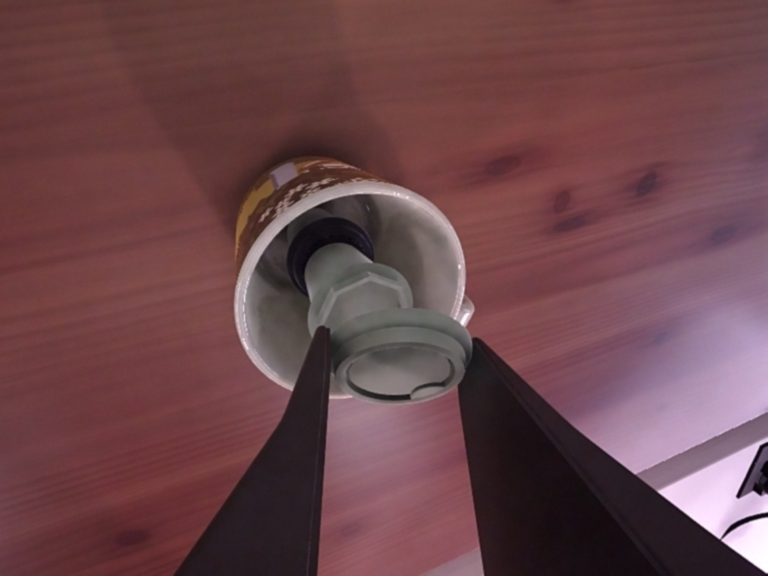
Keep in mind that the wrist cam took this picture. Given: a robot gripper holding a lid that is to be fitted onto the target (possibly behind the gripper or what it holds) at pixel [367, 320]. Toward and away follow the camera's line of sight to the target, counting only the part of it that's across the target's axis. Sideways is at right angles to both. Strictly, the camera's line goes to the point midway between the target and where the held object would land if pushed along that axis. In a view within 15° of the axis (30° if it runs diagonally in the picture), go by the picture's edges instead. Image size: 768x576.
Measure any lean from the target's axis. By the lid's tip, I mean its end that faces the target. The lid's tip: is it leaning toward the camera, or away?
toward
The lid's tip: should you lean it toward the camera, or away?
away
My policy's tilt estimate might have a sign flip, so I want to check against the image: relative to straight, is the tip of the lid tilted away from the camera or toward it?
The tip is tilted toward the camera.
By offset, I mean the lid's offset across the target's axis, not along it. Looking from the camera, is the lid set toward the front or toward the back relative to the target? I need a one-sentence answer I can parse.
It is set toward the front.
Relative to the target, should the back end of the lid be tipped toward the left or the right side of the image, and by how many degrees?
Toward the right side, 26 degrees
